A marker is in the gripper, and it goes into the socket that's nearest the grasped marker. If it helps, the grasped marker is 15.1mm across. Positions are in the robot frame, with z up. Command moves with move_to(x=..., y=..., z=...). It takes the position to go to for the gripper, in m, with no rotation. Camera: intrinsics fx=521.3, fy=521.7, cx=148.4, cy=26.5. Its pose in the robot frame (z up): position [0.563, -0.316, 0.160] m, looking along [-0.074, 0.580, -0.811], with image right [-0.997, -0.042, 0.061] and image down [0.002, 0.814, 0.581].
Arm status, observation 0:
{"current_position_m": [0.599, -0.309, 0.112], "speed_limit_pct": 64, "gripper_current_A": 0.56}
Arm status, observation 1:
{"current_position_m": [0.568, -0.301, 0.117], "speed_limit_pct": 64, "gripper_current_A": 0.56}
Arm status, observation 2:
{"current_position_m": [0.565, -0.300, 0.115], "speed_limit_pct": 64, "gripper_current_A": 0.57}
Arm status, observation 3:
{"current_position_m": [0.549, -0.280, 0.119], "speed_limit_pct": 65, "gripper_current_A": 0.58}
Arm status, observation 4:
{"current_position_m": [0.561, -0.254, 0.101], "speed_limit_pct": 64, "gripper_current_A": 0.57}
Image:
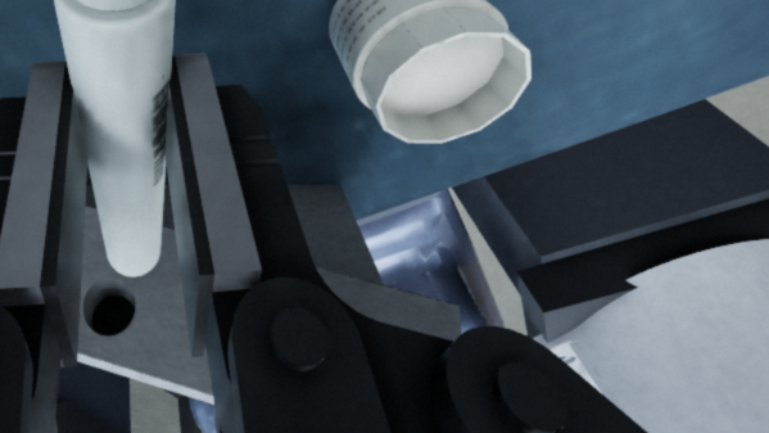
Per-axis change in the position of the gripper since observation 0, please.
[-0.038, 0.055, -0.011]

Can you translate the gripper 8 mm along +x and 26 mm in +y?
move_to(x=0.569, y=-0.228, z=0.101)

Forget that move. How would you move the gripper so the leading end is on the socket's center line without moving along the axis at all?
move_to(x=0.570, y=-0.251, z=0.109)
